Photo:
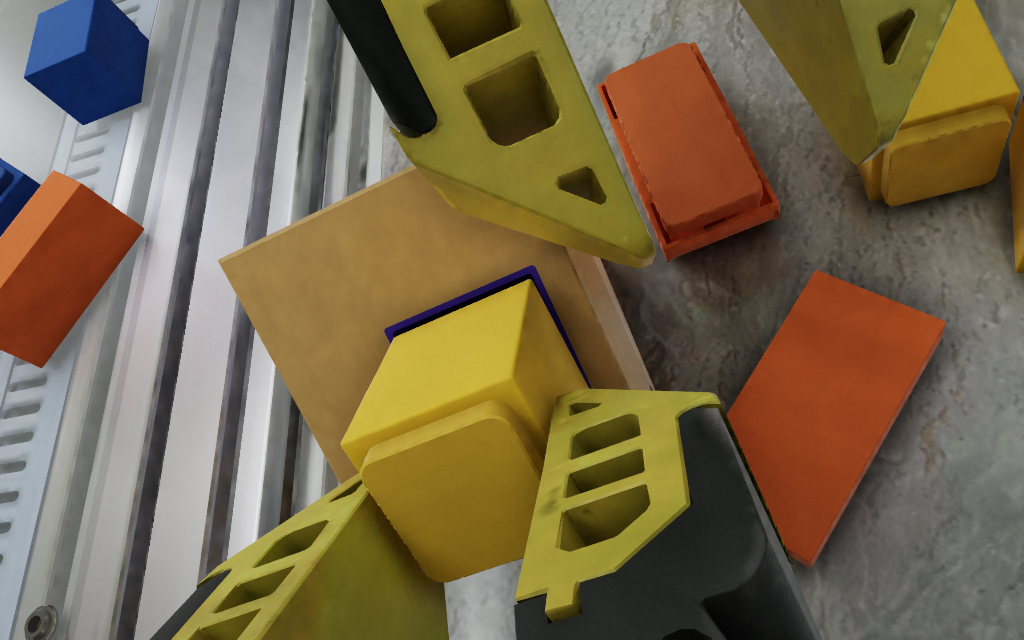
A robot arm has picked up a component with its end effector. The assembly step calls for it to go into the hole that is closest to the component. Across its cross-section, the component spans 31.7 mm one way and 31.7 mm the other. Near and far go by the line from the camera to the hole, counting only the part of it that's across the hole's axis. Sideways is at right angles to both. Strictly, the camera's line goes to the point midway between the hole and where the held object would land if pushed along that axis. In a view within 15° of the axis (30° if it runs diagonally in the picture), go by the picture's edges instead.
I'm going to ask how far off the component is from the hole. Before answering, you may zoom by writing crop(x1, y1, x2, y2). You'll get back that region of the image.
crop(290, 140, 700, 550)
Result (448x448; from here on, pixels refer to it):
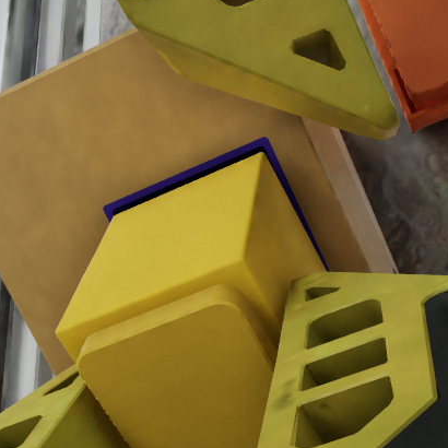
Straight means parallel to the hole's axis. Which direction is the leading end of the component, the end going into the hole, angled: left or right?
left
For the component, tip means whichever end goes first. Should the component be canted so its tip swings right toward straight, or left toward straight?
Right
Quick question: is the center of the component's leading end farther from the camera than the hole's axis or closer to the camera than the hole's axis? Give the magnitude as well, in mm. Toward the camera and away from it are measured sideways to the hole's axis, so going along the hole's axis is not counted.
1.6 mm closer
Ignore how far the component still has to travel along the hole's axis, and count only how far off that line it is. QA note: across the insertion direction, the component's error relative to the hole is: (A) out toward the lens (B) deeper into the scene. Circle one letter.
A
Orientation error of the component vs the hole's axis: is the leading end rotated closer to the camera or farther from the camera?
closer
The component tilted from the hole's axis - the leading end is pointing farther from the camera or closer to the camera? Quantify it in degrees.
7 degrees closer
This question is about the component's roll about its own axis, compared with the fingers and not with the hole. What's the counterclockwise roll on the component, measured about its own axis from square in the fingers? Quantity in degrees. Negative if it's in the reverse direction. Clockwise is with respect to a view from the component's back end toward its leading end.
1
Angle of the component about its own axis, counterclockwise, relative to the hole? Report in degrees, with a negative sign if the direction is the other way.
0
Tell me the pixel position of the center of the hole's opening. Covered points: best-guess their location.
[222, 254]
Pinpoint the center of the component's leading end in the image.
[225, 253]
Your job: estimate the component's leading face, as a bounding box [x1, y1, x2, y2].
[112, 150, 337, 345]
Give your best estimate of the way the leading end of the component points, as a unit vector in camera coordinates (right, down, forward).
[0.10, -0.43, 0.90]
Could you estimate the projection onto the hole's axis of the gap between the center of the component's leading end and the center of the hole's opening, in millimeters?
3.0
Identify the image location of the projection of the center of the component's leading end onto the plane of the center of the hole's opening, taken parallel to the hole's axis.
[228, 248]
